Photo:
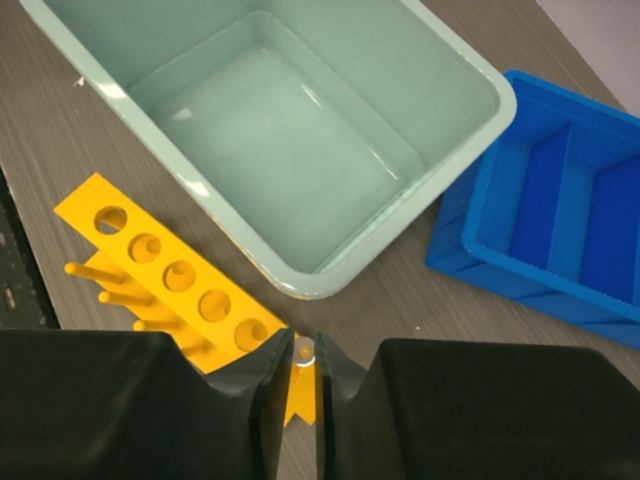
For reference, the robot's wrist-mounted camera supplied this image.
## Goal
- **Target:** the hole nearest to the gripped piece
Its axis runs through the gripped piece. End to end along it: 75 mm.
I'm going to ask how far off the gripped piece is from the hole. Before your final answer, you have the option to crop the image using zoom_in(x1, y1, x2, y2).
zoom_in(250, 290, 370, 410)
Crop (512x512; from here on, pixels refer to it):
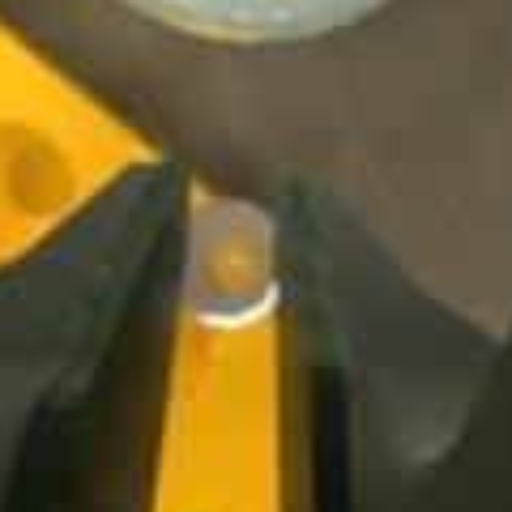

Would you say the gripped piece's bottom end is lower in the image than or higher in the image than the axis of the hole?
Higher

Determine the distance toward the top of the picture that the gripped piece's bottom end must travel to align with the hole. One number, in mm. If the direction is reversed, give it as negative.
-9.3

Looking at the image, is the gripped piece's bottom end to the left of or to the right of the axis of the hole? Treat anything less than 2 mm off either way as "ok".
Right

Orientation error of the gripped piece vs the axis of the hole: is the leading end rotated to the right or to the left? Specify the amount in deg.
Right, 4 degrees

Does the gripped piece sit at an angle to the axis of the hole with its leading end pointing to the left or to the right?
Right

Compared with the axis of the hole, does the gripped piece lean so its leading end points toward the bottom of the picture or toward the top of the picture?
Down

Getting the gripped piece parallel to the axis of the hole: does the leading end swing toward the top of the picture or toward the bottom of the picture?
Up

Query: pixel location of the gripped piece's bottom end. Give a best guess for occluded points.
(236, 263)

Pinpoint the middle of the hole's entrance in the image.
(162, 322)

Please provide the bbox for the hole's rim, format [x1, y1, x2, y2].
[91, 249, 231, 398]

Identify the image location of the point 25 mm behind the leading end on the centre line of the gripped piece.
(234, 263)

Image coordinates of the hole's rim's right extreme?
(232, 321)

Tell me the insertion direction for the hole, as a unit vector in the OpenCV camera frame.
[-0.11, 0.25, 0.96]

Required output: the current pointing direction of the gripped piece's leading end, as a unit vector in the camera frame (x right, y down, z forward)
[-0.03, 0.34, 0.94]

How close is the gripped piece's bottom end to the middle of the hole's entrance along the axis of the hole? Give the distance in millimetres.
Unclear when looking along the axis: about 5 to 29 mm. A side view would settle it.

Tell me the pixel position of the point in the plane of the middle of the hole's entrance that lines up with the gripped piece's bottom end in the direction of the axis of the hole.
(233, 258)
